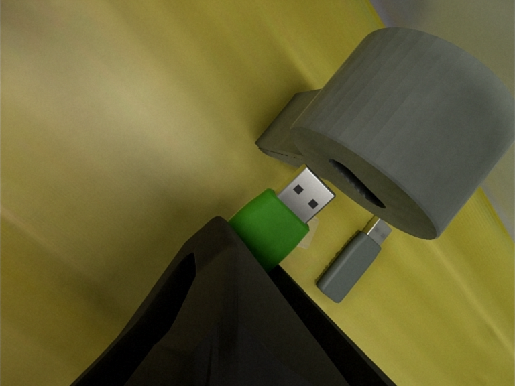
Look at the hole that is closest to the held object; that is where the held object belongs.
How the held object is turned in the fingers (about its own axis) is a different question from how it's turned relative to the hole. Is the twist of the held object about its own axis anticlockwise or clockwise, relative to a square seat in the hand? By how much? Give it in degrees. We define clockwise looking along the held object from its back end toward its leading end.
9.4° anticlockwise
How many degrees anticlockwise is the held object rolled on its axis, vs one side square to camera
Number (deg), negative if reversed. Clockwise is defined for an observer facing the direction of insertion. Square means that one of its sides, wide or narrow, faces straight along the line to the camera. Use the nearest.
-18.5
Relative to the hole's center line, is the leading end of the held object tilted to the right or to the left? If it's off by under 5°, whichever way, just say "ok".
Right
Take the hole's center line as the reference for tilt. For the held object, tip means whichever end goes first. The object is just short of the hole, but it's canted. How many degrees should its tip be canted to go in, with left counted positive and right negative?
+8.1°
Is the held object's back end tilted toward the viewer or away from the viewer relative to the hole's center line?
Away
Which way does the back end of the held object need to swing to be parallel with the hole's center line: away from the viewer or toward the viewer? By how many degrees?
10.7° toward
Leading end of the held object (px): (320, 179)
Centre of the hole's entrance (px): (357, 184)
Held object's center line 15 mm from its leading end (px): (280, 216)
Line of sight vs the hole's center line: 77.6°
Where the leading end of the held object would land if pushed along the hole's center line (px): (332, 164)
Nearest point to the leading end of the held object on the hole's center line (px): (345, 198)
